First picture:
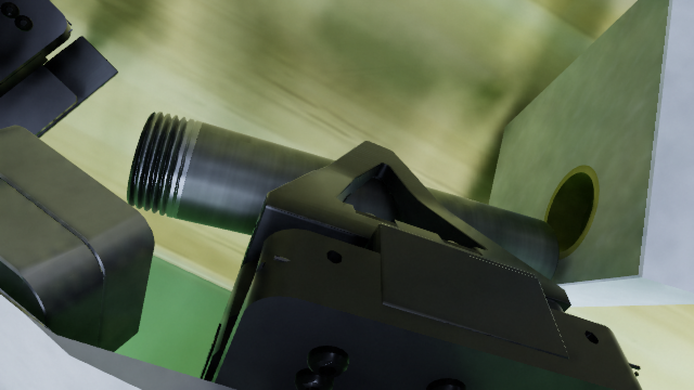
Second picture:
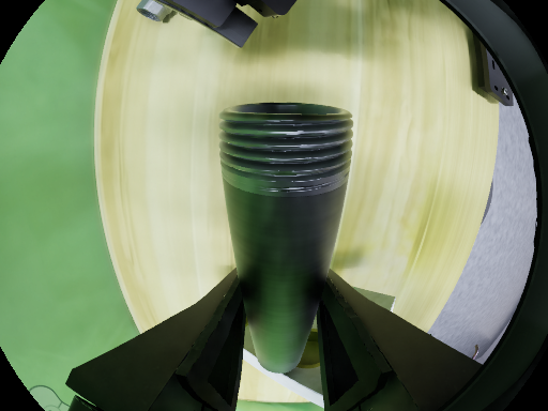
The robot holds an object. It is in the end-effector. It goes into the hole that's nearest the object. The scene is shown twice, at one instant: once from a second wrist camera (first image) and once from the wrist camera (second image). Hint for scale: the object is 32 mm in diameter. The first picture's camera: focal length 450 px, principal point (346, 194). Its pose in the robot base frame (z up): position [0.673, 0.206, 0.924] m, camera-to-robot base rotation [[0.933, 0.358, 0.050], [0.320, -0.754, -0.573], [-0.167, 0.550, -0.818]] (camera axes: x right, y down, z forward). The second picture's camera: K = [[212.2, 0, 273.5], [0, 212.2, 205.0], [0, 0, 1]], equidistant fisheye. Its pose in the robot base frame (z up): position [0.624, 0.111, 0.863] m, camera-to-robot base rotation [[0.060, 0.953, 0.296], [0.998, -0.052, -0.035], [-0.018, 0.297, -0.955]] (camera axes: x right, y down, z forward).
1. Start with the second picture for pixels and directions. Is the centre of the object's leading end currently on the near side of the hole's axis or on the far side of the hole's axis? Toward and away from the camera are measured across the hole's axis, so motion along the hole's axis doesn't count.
near side
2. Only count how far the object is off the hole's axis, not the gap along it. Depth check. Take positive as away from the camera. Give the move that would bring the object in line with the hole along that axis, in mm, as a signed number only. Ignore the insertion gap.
+5.3
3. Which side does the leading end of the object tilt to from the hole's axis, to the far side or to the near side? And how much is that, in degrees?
far side, 15.6°
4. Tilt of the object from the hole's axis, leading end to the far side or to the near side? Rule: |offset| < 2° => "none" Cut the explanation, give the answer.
far side
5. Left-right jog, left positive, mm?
-21.9 mm
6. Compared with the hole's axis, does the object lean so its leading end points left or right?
left
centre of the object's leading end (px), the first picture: (529, 257)
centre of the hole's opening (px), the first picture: (568, 212)
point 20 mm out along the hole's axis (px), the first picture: (519, 197)
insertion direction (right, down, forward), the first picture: [0.96, 0.29, 0.00]
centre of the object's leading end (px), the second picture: (278, 353)
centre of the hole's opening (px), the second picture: (308, 347)
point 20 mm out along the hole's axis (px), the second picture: (307, 332)
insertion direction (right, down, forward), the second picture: [0.14, 0.95, 0.29]
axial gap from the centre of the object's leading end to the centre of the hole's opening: 6.3 mm
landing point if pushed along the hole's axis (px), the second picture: (280, 357)
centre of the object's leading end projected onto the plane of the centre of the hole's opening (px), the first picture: (544, 262)
